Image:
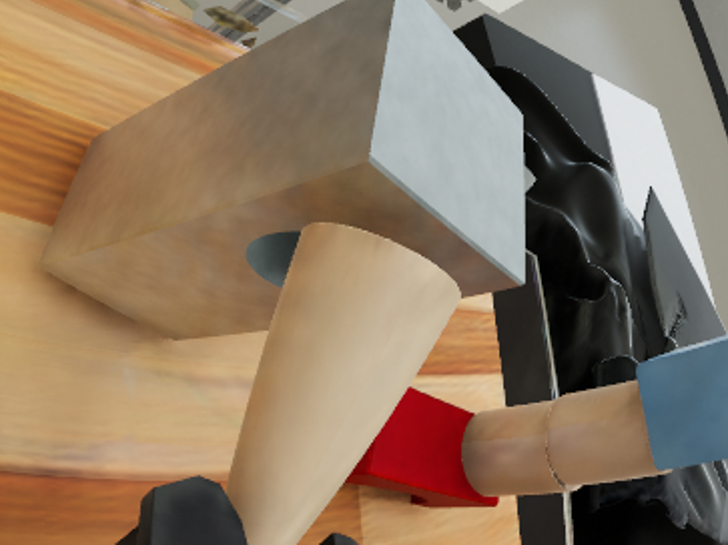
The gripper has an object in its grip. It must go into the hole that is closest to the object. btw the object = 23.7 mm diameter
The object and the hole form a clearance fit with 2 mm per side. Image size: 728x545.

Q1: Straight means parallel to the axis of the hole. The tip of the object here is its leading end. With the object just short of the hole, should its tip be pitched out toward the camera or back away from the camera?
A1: Back away from the camera

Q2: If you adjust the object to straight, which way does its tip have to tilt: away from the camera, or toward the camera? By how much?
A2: Away from the camera, 8.0 degrees

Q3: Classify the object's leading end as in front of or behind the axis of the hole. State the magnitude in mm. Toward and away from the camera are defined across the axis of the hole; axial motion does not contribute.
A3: in front, 23 mm

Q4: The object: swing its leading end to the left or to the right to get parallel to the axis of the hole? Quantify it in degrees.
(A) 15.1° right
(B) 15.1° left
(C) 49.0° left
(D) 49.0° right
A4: B

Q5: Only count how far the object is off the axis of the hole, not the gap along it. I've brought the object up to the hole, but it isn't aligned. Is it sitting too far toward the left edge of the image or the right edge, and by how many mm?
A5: The right edge, 8 mm

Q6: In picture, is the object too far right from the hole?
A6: Yes
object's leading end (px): (379, 267)
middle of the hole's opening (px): (323, 270)
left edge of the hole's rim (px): (245, 256)
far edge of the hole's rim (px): (321, 300)
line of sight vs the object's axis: 72.2°
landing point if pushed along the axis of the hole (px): (386, 214)
